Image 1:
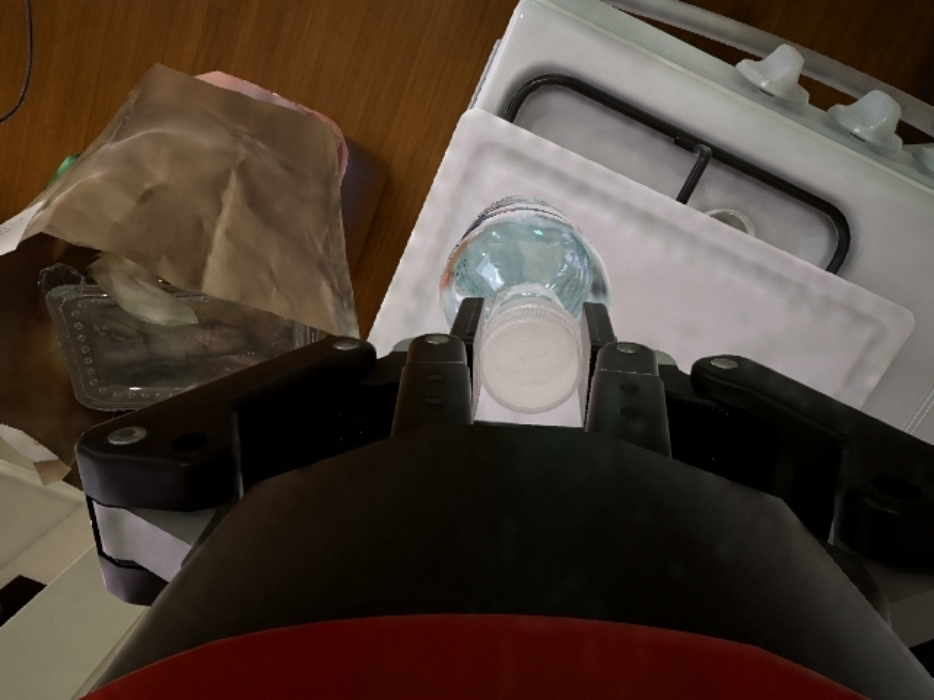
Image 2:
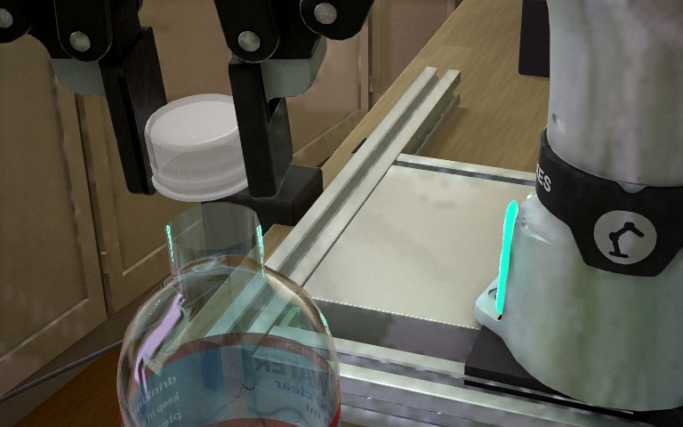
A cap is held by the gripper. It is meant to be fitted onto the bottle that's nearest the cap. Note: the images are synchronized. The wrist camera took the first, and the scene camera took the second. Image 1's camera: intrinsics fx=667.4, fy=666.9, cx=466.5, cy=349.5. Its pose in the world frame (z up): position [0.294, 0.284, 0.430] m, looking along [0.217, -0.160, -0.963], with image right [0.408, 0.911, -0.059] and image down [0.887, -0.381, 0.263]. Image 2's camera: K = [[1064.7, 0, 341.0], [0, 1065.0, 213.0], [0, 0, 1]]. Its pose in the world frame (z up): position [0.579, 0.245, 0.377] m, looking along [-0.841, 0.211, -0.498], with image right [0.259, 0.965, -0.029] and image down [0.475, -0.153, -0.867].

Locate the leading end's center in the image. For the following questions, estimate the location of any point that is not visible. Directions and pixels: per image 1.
(531, 347)
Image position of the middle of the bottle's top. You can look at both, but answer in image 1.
(528, 333)
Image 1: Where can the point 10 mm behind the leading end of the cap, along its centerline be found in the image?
(530, 361)
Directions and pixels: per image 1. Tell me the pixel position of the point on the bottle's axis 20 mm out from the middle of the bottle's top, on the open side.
(530, 350)
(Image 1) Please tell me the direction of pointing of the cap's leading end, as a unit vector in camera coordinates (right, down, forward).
[0.11, -0.36, 0.93]
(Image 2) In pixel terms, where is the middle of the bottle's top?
(213, 225)
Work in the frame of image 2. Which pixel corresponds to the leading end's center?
(208, 169)
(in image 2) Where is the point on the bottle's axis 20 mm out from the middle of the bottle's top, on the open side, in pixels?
(205, 156)
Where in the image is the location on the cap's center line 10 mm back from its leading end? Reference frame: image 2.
(201, 135)
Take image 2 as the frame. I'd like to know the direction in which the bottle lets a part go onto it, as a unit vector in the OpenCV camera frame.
[0.03, 0.87, 0.50]
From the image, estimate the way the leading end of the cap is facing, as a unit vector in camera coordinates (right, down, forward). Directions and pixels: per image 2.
[0.10, 0.81, 0.58]
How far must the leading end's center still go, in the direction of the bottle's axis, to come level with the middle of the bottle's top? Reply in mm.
16 mm
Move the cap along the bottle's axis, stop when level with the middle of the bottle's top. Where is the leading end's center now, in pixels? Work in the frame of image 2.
(213, 225)
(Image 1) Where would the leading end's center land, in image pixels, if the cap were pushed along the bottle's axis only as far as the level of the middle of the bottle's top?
(529, 333)
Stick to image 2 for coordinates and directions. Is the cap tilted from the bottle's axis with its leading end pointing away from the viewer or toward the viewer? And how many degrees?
5° away
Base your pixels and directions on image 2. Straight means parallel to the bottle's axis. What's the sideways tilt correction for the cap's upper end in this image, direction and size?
Right, 5°
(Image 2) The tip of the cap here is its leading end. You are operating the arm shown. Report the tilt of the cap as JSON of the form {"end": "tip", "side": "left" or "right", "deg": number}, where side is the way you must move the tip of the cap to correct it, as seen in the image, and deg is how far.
{"end": "tip", "side": "left", "deg": 5}
